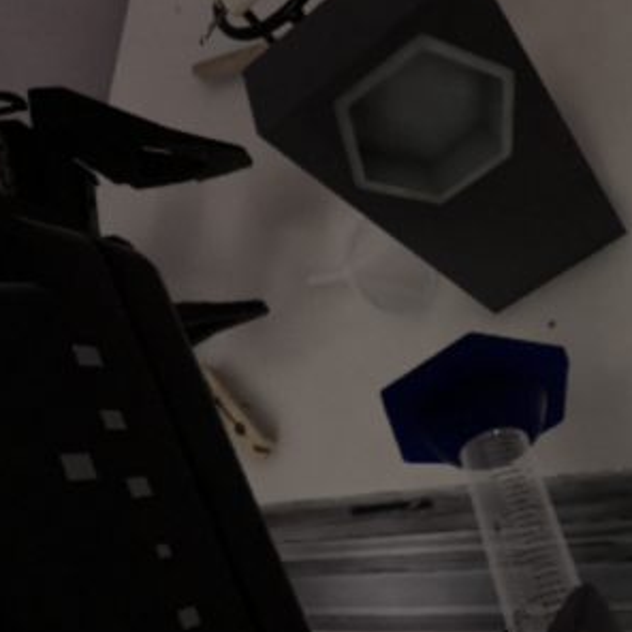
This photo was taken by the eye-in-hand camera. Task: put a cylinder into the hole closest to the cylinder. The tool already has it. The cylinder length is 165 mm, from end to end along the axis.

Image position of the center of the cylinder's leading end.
(478, 399)

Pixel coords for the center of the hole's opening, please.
(432, 131)

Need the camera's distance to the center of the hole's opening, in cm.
23.9 cm

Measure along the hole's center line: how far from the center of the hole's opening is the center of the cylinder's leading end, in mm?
109.3 mm

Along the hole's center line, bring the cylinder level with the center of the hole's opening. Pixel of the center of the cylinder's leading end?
(384, 145)

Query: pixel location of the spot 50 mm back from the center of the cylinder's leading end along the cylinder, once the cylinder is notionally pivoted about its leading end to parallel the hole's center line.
(539, 565)

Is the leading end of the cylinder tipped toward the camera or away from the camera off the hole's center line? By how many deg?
away, 11 degrees

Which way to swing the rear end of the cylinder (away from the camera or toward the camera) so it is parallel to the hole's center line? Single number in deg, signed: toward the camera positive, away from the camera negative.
-11

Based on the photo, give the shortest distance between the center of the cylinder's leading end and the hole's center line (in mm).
18.1 mm
